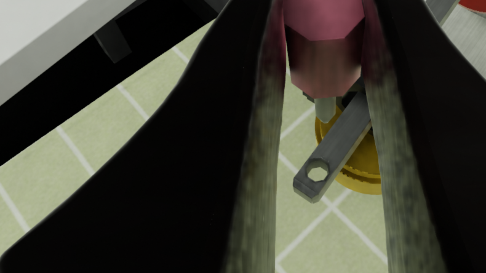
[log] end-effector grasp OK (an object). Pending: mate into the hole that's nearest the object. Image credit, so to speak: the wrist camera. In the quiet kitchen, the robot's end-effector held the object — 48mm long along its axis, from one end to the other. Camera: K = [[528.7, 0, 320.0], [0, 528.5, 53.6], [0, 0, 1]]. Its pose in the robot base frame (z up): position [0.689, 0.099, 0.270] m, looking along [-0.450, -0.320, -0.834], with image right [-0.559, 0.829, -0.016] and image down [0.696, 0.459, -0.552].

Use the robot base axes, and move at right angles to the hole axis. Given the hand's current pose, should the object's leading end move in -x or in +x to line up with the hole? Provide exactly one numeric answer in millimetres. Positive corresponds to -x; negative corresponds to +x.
-4
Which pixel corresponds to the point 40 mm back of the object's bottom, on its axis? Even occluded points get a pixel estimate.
(323, 31)
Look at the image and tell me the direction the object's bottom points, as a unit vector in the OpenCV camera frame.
[0.02, 0.54, 0.84]
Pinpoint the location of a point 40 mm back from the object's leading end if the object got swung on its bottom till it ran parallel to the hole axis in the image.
(323, 29)
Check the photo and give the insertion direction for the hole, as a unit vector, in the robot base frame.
[0.00, 0.00, -1.00]
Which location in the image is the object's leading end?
(325, 119)
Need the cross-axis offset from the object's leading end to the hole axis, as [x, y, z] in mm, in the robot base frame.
[4.3, -0.3, 0.0]
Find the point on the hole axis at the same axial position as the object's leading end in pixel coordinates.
(315, 131)
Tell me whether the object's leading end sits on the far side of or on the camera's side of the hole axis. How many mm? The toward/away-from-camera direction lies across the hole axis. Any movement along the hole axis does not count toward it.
far side, 3 mm
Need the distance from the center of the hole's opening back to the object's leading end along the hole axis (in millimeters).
27 mm
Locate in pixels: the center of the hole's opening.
(317, 169)
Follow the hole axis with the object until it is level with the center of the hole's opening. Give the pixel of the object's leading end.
(326, 159)
